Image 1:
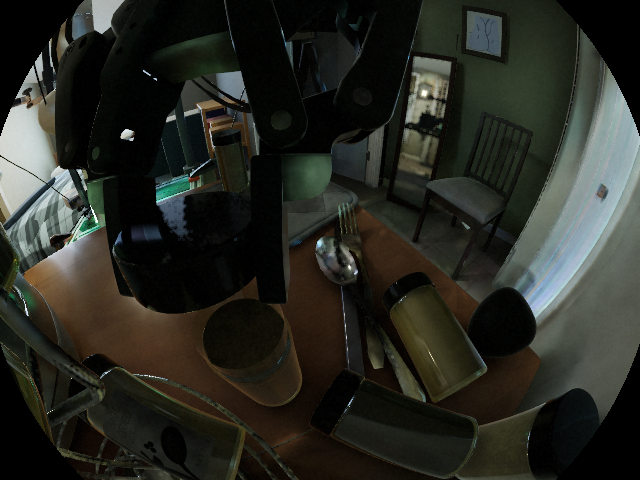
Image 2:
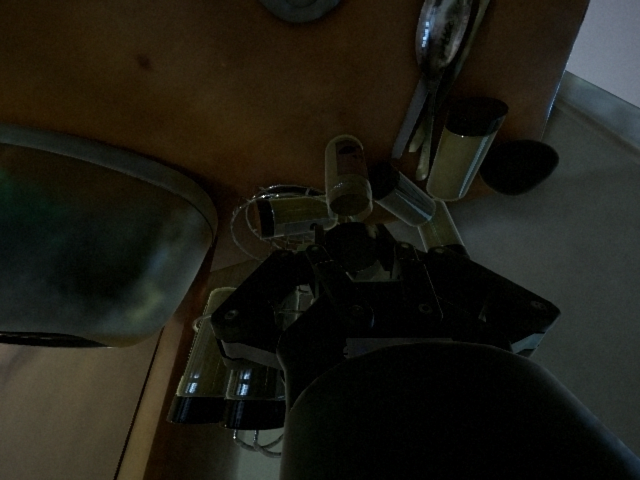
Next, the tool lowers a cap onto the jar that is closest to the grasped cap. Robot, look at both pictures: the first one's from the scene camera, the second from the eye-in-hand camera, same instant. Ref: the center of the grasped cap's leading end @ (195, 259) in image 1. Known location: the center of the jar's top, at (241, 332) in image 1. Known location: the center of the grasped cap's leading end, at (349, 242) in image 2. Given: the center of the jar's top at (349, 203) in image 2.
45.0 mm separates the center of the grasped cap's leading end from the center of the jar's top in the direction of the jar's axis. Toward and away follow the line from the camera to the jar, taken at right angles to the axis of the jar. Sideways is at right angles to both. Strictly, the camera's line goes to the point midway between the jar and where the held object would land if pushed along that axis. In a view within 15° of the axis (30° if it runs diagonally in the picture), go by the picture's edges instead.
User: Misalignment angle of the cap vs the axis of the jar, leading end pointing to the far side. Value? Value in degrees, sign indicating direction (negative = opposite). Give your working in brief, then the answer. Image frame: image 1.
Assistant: If it were straight, the cap would be seen about 51° from end-on
It's seen about 59° from end-on
Its rear end leans 59 - 51 = 8° to the far side, so its leading end points to the near side
=> -8

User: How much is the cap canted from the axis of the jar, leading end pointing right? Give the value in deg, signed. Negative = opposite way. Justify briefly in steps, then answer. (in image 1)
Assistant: Leading end at (195, 259)
10 mm back along its center line: (186, 230)
If it were straight, that would be at (183, 233)
The difference has a component of 4.1 px right
At about 3.48 px/mm, that's 4.1 / 3.48 = 1.2 mm
Its rear end leans asin(1.2 / 10) = 7° that way, so its leading end points left
=> -7

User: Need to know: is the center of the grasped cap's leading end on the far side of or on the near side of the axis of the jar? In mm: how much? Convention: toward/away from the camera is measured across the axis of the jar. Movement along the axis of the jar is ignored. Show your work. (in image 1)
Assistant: Image 1: leading end at (195, 259), jar at (241, 332)
Image 2: leading end at (349, 242), jar at (349, 203)
Let g be the gap along the axis, d the offset away from image 1's camera, and s the offset to the right in image 1
s ≈ -1.9 mm
In image 1 it looks 25.5 mm out along the axis: 0.51 g + 0.86 d + 0.02 s = 25.5
In image 2 it looks 31.0 mm out along the axis: 0.72 g - 0.63 d - 0.29 s = 31.0
Solving: g = 44.9 mm, d = 3.0 mm
=> Far side, 3.0 mm

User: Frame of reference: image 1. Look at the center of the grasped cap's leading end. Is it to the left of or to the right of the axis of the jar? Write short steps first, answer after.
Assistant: Leading end at (195, 259), jar at (241, 332)
Gap along the axis ≈ 45.0 mm
Pushed straight on, it lands at (235, 330)
Its miss has a component of 4.3 px left
Scale that way ≈ 2.19 px/mm
Offset = 4.3 / 2.19 = 2.0 mm
=> Left
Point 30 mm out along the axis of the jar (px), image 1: (219, 292)
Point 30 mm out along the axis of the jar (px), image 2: (352, 228)
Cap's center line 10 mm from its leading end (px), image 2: (351, 252)
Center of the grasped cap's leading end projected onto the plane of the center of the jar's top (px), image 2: (345, 202)
